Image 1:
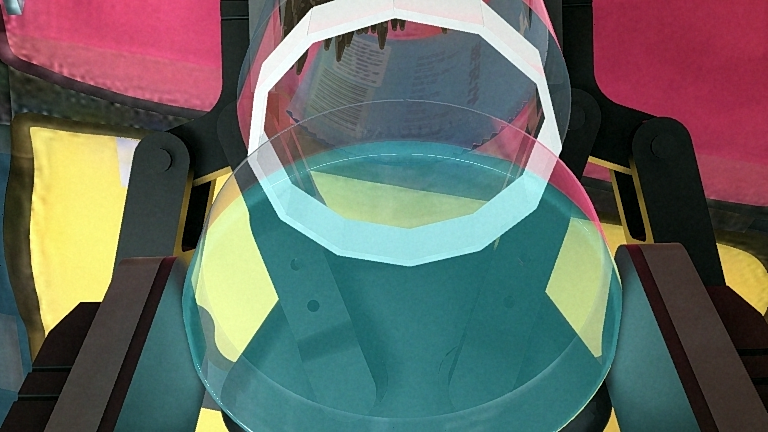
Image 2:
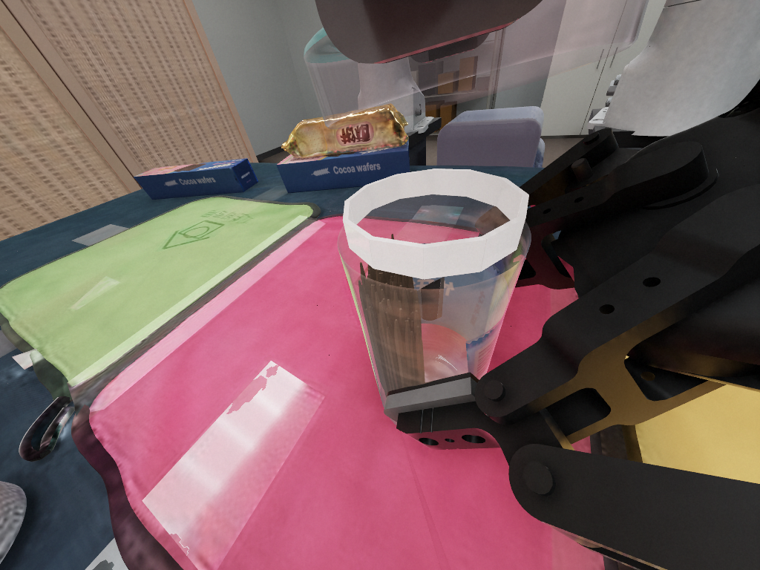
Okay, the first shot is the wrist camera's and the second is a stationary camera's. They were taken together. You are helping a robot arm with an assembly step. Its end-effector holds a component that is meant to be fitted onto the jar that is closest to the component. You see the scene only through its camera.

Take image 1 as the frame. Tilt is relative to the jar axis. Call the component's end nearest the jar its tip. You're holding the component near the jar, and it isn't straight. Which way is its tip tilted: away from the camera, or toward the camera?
away
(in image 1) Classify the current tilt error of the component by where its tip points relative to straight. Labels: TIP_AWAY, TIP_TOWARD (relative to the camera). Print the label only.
TIP_AWAY
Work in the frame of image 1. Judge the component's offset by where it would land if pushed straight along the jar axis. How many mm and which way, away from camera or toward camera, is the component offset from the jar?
5 mm away from the camera.
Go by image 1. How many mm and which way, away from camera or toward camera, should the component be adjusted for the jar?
5 mm toward the camera.
